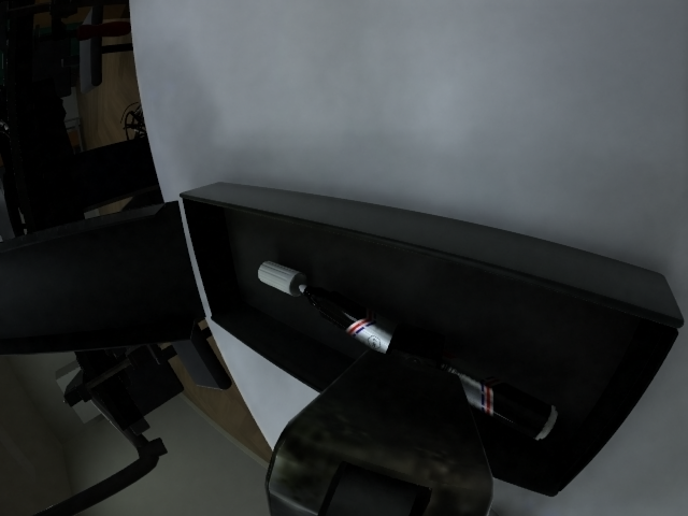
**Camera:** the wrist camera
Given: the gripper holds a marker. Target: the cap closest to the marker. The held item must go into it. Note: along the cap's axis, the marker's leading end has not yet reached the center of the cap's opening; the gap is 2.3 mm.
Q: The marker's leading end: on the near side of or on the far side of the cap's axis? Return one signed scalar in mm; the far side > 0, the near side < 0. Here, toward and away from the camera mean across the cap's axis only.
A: -1.7

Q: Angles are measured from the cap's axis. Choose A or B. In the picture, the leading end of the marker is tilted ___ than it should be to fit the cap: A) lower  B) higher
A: B

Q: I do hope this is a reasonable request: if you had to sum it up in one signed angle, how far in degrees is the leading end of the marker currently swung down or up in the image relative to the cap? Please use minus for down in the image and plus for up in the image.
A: +8°

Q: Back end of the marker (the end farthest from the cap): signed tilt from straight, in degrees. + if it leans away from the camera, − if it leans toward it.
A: 4°

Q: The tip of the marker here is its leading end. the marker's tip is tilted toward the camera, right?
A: yes
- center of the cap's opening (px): [298, 284]
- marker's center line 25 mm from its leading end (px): [335, 307]
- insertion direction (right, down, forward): [-0.79, -0.23, 0.56]
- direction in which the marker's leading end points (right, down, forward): [-0.77, -0.38, 0.51]
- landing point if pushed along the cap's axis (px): [296, 284]
